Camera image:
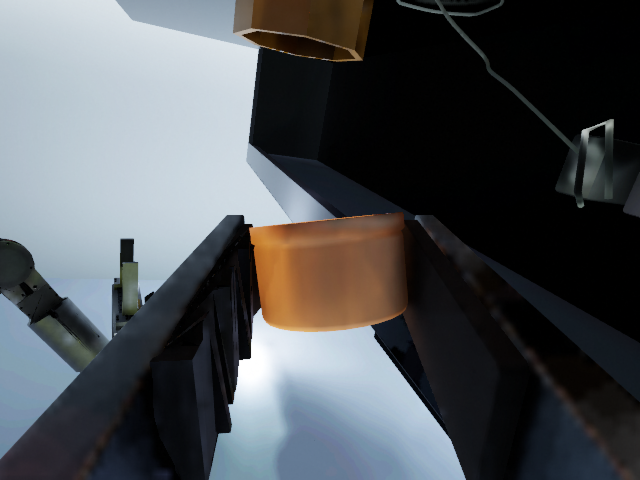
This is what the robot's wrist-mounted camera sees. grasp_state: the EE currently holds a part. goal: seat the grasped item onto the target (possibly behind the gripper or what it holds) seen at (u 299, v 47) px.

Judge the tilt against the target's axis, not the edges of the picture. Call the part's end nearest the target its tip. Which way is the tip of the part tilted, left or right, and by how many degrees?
Left, 15 degrees

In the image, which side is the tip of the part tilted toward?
Left

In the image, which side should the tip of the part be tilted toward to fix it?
Right

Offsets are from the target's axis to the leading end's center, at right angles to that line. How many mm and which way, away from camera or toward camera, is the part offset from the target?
8.1 mm toward the camera.

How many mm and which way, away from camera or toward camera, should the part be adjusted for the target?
8.1 mm away from the camera.

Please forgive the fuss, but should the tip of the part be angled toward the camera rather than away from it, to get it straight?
Yes

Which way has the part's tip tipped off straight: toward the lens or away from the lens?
Away from the lens, by 16°.

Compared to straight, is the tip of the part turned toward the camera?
No

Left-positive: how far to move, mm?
10.7 mm

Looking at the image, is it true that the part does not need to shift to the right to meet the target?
Yes
